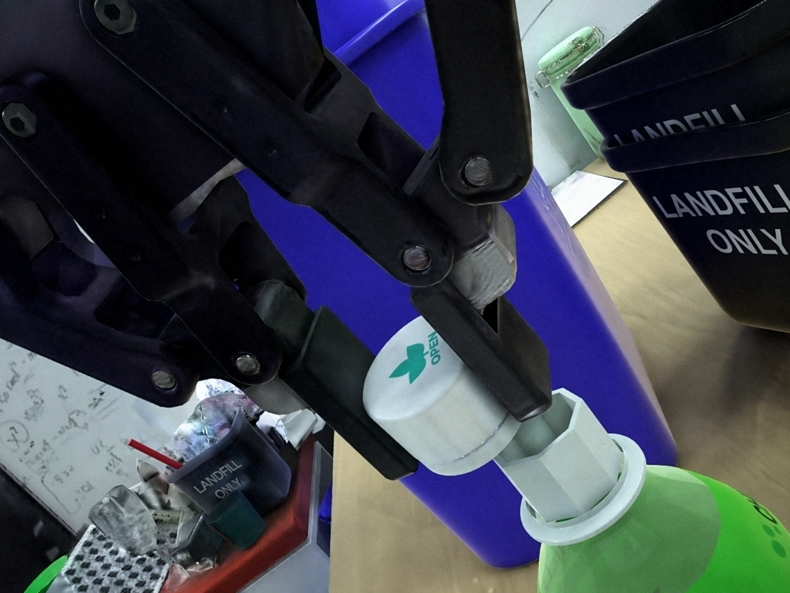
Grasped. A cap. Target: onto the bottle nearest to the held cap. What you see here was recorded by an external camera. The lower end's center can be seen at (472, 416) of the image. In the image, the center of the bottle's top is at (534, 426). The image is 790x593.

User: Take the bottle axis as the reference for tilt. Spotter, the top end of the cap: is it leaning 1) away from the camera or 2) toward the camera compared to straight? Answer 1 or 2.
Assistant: 2
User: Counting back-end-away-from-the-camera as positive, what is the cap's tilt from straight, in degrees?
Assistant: -13 degrees
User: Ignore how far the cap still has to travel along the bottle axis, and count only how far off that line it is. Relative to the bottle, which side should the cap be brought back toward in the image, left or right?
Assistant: Right
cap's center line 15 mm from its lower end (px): (431, 376)
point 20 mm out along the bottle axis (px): (482, 359)
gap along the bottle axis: 10.5 mm
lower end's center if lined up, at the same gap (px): (507, 391)
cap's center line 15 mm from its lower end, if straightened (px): (432, 366)
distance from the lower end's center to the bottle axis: 9.6 mm
